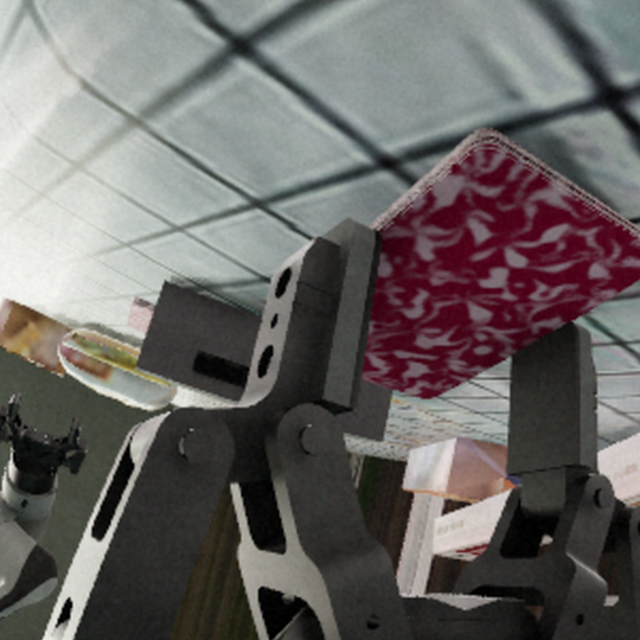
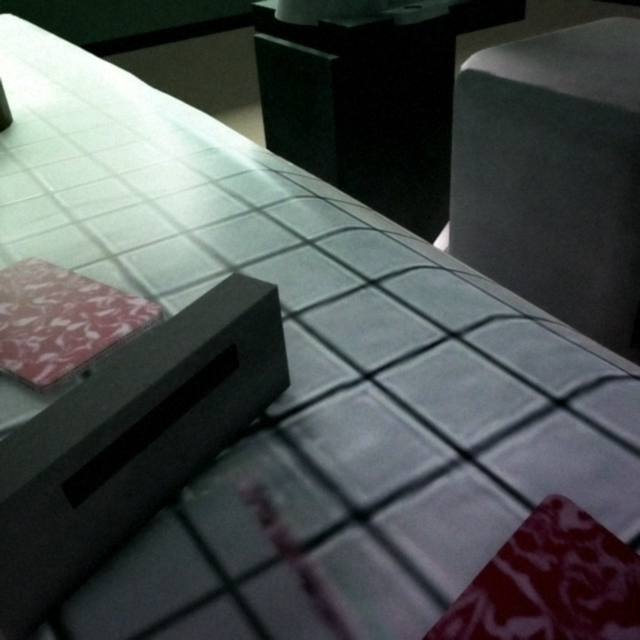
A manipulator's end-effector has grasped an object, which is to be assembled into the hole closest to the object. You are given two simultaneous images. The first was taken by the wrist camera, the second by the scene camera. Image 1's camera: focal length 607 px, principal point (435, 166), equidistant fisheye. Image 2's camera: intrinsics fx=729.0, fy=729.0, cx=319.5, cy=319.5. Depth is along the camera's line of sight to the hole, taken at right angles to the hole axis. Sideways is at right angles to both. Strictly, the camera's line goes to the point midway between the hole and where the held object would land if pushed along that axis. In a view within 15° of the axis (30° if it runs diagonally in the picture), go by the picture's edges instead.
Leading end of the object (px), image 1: (346, 367)
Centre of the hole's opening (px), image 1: (266, 384)
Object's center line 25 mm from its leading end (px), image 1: (399, 333)
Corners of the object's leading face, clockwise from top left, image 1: (260, 328), (425, 387), (425, 400), (258, 343)
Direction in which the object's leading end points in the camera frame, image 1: [-0.63, 0.57, 0.53]
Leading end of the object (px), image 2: (475, 577)
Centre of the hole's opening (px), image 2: (161, 418)
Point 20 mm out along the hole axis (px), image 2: (219, 445)
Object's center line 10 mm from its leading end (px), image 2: (517, 615)
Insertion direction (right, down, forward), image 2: [-0.83, -0.26, 0.50]
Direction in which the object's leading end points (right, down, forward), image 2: [-0.71, -0.58, 0.40]
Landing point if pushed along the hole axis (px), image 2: (151, 425)
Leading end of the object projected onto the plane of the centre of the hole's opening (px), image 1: (274, 387)

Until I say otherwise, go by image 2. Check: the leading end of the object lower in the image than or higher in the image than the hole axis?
Lower

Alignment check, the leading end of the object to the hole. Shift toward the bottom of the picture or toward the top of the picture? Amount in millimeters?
3 mm up

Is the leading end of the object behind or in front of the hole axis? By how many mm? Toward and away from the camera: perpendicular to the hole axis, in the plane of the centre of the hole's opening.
2 mm in front

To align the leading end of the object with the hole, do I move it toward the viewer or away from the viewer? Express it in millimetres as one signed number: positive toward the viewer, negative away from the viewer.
-2

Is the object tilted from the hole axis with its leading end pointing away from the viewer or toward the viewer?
Toward

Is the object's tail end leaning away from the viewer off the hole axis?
Yes

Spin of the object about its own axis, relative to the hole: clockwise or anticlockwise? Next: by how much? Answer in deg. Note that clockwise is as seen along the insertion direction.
1 degree anticlockwise

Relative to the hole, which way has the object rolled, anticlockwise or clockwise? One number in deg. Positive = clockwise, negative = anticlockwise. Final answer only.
-1

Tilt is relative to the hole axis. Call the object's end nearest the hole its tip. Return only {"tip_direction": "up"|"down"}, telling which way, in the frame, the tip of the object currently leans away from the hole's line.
{"tip_direction": "up"}

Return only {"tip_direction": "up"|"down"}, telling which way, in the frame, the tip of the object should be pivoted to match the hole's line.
{"tip_direction": "down"}
